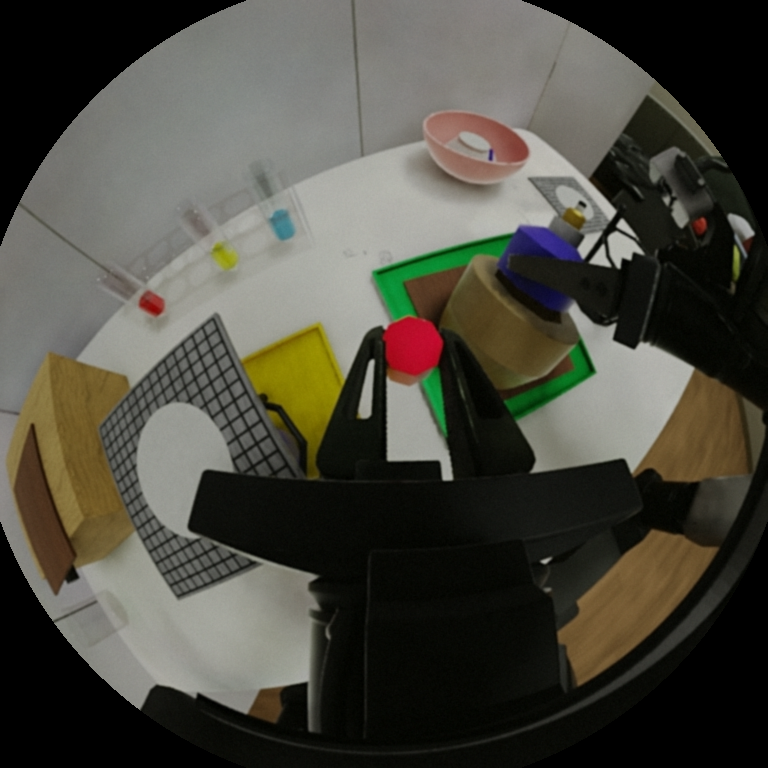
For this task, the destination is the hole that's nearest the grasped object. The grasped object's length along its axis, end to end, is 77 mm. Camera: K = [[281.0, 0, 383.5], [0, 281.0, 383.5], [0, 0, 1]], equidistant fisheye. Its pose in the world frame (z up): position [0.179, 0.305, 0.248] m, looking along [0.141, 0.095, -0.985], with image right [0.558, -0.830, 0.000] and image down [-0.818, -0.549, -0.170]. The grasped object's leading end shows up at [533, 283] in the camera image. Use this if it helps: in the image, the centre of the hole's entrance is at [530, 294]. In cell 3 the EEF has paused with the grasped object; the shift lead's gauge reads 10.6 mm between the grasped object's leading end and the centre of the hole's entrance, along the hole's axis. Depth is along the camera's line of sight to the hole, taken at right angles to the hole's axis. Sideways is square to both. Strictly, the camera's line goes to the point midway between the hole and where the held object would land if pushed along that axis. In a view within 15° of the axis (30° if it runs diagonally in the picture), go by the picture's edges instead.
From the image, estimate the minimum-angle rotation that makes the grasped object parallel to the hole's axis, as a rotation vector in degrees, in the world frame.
[2, -1, -1]
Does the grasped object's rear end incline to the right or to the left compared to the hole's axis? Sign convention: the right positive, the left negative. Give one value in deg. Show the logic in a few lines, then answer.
Leading end at [533, 283]
50 mm back along its center line: [566, 231]
If it were straight, that would be at [568, 232]
The difference has a component of 2.3 px to the left
At about 1.41 px/mm, that's 2.3 / 1.41 = 1.6 mm
Its rear end leans asin(1.6 / 50) = 2° that way, so its leading end points to the right
Answer: -2
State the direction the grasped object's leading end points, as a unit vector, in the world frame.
[-0.55, -0.03, -0.84]
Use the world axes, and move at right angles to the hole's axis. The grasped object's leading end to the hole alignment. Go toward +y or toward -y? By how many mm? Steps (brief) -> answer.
Move to the right ≈ 2.9 mm, along [-0.14, -0.99, 0.09]
Move away from the viewer ≈ 7.3 mm, along [0.83, -0.16, -0.53]
y: 2.9 × -0.99 + 7.3 × -0.16 = -4.0 mm
Answer: 4.0 mm -y
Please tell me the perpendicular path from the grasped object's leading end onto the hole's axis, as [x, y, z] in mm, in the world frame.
[5.7, -4.1, -3.6]
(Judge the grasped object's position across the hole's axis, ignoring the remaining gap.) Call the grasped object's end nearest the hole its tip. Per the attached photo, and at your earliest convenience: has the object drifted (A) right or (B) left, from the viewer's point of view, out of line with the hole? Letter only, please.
B
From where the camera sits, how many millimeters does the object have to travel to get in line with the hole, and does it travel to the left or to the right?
2.9 mm, to the right
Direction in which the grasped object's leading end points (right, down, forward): [-0.28, 0.61, 0.74]
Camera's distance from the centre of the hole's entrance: 24.1 cm
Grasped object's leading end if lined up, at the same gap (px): [537, 284]
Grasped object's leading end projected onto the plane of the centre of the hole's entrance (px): [525, 293]
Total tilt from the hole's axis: 2°
